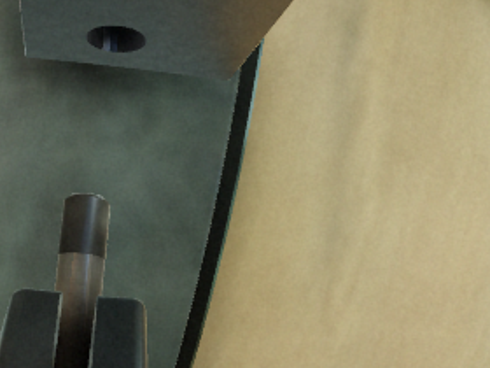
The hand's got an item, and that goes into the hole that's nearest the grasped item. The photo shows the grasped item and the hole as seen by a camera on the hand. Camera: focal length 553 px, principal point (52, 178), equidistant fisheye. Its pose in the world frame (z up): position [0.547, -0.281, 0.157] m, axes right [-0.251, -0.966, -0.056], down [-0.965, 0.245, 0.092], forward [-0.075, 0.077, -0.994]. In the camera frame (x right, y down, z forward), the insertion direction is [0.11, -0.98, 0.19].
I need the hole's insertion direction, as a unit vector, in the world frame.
[0.90, -0.33, -0.28]
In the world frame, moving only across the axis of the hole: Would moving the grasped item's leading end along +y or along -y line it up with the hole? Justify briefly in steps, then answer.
Move right ≈ 2.6 mm, along [-0.33, -0.94, 0.03]
Move farther from the camera ≈ -4.2 mm, along [-0.28, 0.07, -0.96]
y: 2.6 × -0.94 + -4.2 × 0.07 = -2.7 mm
Answer: -y
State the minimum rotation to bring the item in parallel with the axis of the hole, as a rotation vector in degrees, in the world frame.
[-3, -7, 0]
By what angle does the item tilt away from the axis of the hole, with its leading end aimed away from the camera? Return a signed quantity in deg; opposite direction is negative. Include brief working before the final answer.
If it were straight, the item would be seen about 81° from end-on
It's seen about 73° from end-on
Its tail end leans 81 - 73 = 8° closer to the camera, so its leading end points farther from the camera
Answer: 8
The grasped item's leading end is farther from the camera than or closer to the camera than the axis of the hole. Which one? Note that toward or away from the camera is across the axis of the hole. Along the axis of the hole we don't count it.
Farther
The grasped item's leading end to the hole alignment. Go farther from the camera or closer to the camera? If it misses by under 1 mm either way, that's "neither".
Closer
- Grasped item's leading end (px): (87, 197)
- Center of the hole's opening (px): (116, 39)
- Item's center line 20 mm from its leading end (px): (75, 316)
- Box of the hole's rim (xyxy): [85, 25, 146, 52]
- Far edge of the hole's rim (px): (114, 52)
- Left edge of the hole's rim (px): (85, 37)
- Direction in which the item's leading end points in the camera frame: [0.11, -0.94, 0.32]
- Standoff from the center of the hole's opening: 27.5 mm
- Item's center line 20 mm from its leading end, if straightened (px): (75, 316)
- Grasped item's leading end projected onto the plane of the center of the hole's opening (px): (100, 48)
